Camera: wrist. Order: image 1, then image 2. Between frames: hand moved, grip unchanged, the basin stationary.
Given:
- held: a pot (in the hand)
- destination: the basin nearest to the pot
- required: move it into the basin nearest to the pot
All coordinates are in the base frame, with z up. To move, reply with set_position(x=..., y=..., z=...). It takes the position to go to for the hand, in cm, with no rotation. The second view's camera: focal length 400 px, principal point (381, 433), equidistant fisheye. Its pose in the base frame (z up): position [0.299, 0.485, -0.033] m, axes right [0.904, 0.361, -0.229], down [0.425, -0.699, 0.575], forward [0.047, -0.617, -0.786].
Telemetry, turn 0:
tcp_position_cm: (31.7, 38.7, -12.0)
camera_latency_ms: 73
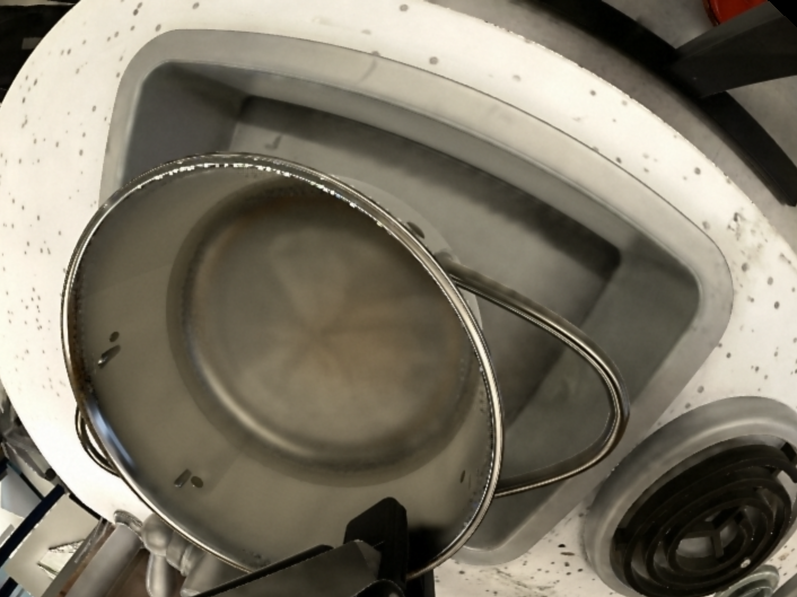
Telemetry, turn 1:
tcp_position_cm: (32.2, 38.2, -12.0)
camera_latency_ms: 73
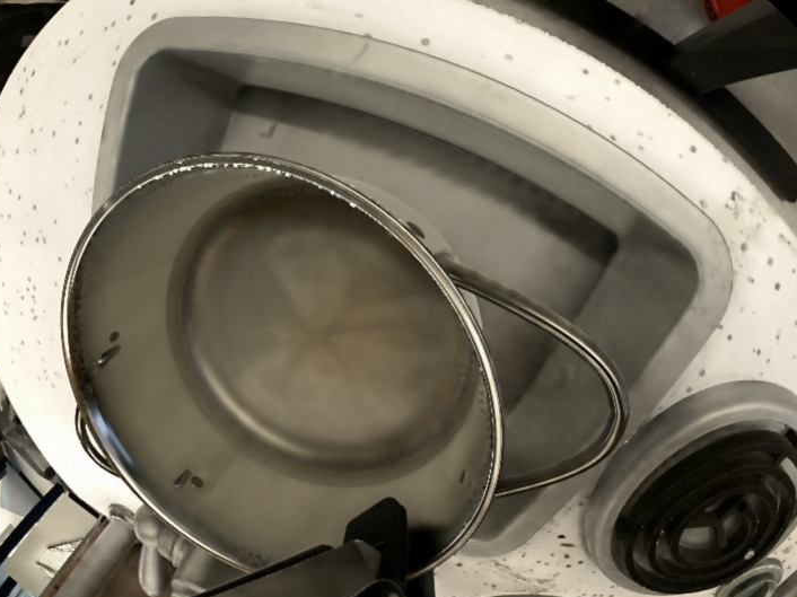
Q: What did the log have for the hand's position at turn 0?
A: (31.7, 38.7, -12.0)
